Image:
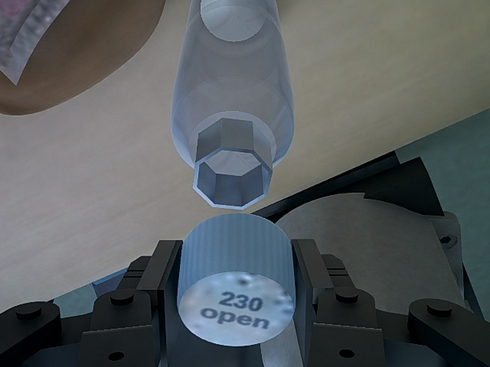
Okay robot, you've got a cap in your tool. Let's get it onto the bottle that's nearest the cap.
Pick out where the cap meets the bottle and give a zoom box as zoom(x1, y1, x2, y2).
zoom(130, 110, 360, 340)
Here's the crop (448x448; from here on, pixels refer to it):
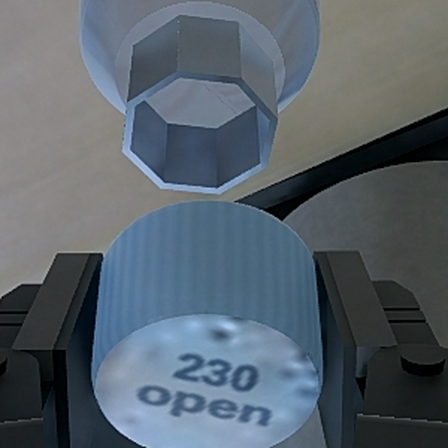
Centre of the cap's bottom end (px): x=208, y=279
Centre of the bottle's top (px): x=199, y=135
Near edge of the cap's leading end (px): x=209, y=196
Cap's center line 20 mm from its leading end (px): x=207, y=379
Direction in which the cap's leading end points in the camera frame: [0.00, -0.60, 0.80]
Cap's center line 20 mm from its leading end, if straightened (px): x=208, y=381
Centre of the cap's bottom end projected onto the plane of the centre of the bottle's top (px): x=208, y=157
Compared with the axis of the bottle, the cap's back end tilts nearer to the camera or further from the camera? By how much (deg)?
Nearer, 1°
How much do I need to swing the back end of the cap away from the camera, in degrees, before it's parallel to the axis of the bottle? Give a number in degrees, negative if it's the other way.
+1
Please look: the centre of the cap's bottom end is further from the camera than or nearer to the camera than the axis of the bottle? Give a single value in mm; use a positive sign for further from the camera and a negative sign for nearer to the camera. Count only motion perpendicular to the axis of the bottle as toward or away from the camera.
+5
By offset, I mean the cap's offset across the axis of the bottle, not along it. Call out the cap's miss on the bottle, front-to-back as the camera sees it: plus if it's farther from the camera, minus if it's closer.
+5 mm
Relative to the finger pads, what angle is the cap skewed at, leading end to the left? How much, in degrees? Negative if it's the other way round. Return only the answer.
0
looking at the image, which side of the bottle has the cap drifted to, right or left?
right
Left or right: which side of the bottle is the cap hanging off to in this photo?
right
